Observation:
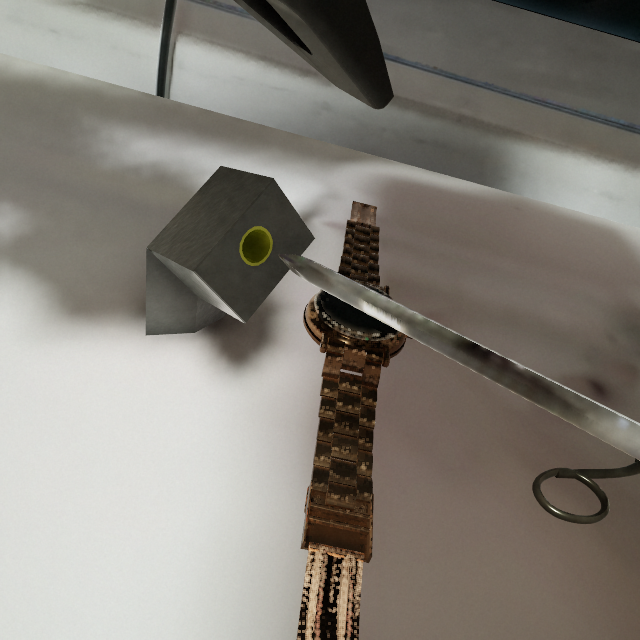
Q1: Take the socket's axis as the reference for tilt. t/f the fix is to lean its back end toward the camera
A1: true

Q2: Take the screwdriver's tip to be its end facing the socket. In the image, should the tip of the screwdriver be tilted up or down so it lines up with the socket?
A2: down

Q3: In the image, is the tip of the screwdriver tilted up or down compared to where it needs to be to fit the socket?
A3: up
